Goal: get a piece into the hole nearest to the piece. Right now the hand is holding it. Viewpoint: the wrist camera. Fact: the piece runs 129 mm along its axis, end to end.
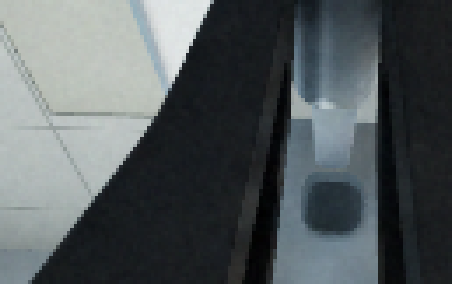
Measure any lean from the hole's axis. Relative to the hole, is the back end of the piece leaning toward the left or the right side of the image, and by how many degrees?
Toward the right side, 2 degrees
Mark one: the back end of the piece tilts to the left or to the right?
right
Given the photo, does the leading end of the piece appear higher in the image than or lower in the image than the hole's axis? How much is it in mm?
Higher, 6 mm
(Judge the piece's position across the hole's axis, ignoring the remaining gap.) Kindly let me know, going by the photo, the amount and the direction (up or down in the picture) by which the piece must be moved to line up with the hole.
Down, 6 mm
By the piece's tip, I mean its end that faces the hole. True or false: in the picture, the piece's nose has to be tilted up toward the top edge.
True
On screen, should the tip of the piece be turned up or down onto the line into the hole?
up
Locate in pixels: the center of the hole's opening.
(332,202)
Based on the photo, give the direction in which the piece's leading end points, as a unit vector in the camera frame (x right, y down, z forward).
[0.02, 0.47, 0.88]
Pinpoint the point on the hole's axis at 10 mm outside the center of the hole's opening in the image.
(331,194)
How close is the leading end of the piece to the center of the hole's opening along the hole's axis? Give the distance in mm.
Unclear when looking along the axis: roughly 6 to 25 mm. A look from the side would help.
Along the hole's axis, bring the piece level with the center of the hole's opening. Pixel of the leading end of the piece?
(333,165)
